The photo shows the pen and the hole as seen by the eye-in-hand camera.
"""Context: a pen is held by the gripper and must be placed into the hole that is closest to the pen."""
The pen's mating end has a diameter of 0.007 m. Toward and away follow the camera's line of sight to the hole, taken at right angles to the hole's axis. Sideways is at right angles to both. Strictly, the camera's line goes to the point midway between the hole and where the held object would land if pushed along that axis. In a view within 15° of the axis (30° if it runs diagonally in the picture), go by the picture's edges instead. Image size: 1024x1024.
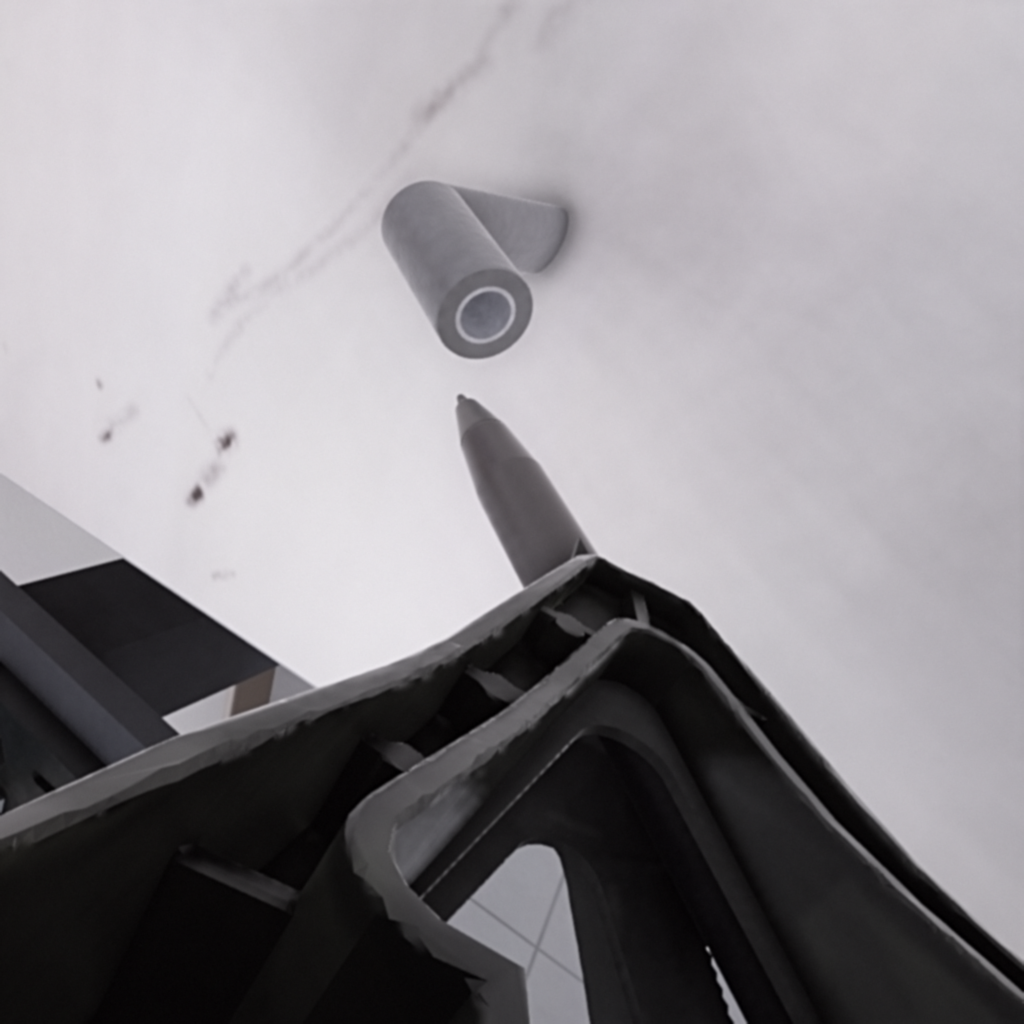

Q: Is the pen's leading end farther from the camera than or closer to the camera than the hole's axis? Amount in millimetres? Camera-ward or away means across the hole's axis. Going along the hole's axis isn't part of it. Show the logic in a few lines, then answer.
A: Leading end at [459, 395], hole at [485, 315]
Gap along the axis ≈ 11.1 mm
Pushed straight in, it lands at [436, 354]
Its miss has a component of 6.5 px farther from the camera
Scale that way ≈ 5.4 px/mm
Offset = 6.5 / 5.4 = 1.2 mm
Final answer: 1.2 mm farther

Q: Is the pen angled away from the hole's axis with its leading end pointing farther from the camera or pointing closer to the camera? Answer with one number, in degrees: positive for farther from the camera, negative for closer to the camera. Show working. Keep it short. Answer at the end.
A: Leading end at [459, 395]
30 mm back along its center line: [534, 526]
If it were straight, that would be at [538, 535]
The difference has a component of 9.8 px closer to the camera
At about 5.37 px/mm, that's 9.8 / 5.37 = 1.8 mm
Its tail end leans asin(1.8 / 30) = 3° that way, so its leading end points farther from the camera
Final answer: 3

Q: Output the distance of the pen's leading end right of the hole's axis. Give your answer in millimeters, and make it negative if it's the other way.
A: -9.5

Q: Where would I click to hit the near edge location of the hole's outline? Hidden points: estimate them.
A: [474, 295]

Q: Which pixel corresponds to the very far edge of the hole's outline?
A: [496, 334]

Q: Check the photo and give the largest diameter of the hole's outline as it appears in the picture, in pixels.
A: 54

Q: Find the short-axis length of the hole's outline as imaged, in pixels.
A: 44

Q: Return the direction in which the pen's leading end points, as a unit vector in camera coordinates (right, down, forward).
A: [-0.34, -0.61, 0.71]
